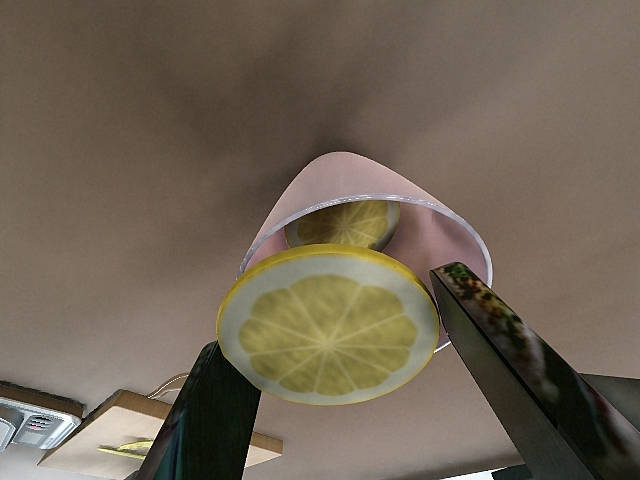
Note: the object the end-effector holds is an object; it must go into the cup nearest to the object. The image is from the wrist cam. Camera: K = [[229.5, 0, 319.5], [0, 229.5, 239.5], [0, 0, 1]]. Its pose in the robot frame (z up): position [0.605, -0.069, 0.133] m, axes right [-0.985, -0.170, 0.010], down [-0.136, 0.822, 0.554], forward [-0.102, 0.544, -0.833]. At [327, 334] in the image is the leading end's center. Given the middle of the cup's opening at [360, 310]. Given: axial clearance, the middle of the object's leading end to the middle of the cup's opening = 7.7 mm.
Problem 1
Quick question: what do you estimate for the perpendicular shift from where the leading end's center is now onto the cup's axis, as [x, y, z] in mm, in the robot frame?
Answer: [-10.1, -2.0, 0.0]
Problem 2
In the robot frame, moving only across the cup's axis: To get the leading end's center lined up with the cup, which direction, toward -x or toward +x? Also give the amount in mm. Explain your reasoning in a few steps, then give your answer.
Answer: Move to the right ≈ 10.2 mm, along [-0.95, -0.30, 0.00]
Move further from the camera ≈ 1.1 mm, along [-0.30, 0.95, 0.00]
x: 10.2 × -0.95 + 1.1 × -0.3 = -10.0 mm
So: 10.0 mm -x
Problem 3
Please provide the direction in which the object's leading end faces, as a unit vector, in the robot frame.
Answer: [-0.03, 0.10, -0.99]
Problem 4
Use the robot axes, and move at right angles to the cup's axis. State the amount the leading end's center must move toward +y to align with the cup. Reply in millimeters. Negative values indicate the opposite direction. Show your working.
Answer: Move to the right ≈ 10.2 mm, along [-0.95, -0.30, 0.00]
Move further from the camera ≈ 1.1 mm, along [-0.30, 0.95, 0.00]
y: 10.2 × -0.3 + 1.1 × 0.95 = -2.0 mm
So: -2.0
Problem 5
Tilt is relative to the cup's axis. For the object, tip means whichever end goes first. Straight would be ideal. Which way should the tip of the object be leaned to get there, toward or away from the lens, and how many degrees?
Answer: Toward the lens, 6°
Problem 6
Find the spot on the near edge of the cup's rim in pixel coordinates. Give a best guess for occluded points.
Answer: [354, 200]
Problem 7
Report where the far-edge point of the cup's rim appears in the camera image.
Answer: [363, 371]
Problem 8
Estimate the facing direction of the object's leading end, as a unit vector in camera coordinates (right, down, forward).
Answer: [0.00, -0.47, 0.88]
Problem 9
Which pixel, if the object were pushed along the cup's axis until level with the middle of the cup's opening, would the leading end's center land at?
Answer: [326, 311]
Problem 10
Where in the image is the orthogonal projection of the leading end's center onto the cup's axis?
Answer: [364, 333]
